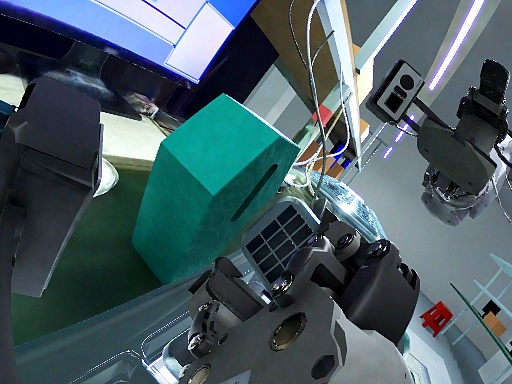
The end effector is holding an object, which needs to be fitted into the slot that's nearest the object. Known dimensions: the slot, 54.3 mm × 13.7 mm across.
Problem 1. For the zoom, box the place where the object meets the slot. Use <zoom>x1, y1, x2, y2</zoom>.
<zoom>180, 120, 330, 270</zoom>
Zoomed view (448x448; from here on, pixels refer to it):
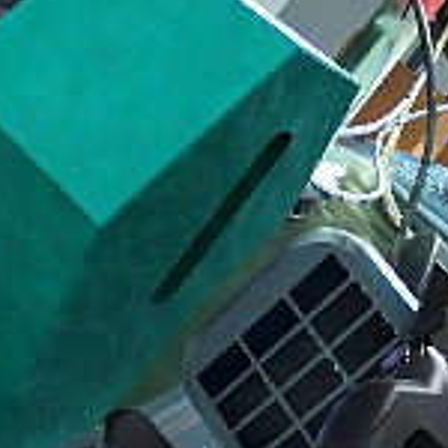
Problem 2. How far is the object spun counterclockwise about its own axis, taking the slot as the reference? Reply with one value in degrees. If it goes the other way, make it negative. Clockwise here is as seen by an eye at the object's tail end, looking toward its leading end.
-3.3
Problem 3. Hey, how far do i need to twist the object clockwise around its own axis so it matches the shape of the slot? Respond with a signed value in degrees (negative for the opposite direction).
-3.3
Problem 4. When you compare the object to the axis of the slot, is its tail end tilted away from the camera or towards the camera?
Towards
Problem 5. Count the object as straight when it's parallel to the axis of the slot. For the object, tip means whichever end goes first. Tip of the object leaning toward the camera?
No
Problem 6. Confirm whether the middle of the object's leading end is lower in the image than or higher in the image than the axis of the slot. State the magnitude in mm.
Lower, 6 mm
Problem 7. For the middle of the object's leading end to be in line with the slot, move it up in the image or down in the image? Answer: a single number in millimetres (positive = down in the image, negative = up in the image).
-6
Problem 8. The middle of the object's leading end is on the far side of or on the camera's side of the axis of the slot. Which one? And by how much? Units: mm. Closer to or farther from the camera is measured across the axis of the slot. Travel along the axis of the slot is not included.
Hard to tell from this view: probably between 10 mm to the camera's side and 0 mm. I'd look again from closer, or from another side.
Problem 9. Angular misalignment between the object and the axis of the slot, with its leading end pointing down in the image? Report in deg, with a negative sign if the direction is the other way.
-10.2
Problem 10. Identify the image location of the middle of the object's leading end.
(251, 286)
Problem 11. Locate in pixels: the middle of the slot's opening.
(219, 222)
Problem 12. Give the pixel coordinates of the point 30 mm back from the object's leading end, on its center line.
(327, 391)
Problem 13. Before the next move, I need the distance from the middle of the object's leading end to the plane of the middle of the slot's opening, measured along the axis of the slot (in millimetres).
18 mm
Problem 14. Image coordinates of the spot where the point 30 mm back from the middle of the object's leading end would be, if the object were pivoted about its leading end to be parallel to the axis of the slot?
(349, 377)
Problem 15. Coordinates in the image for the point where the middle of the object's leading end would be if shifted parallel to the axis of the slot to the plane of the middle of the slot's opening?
(197, 236)
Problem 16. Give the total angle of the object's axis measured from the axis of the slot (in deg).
15.4°
